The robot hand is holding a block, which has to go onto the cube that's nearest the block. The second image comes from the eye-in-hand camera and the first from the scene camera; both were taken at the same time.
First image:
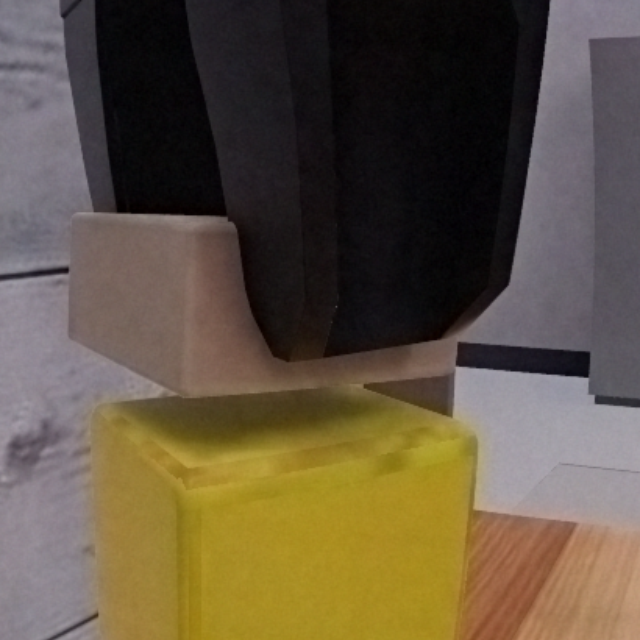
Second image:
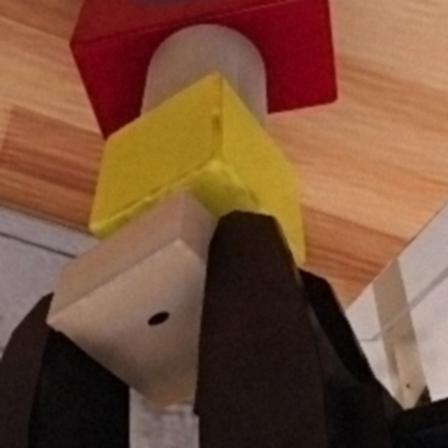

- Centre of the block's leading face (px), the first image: (250, 359)
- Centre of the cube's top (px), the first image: (274, 411)
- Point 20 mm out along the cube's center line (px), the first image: (273, 203)
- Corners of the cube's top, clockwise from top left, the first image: (90, 395), (331, 370), (484, 424), (181, 476)
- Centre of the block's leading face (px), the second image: (174, 278)
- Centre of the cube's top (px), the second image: (196, 250)
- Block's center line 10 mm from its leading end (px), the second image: (170, 319)
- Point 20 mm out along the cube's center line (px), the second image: (192, 336)
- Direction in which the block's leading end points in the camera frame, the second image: [0.13, -0.67, 0.73]
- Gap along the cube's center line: 4.4 mm
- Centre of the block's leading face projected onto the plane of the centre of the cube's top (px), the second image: (176, 261)
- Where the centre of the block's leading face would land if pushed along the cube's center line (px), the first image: (250, 401)
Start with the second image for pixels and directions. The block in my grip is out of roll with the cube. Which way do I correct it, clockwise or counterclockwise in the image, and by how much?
Clockwise, by 5°.
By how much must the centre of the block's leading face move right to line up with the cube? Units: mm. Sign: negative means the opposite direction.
3.6
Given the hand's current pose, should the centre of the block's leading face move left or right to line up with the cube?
Right
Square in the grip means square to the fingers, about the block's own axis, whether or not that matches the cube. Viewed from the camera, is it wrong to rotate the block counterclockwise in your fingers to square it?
Yes
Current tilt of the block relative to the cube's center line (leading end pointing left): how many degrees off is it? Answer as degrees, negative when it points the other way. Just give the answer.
-2
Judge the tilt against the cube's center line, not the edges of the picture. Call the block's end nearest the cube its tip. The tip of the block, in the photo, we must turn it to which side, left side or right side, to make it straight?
left
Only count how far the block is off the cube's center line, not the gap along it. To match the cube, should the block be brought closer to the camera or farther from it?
Closer
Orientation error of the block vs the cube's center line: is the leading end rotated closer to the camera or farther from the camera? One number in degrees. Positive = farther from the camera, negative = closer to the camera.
3
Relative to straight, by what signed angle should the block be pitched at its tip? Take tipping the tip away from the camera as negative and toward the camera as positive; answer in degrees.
+3°
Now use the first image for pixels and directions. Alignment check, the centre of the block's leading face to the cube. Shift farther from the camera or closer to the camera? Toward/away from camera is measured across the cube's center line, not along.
Closer
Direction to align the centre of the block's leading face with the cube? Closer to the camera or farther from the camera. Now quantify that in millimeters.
4.1 mm closer
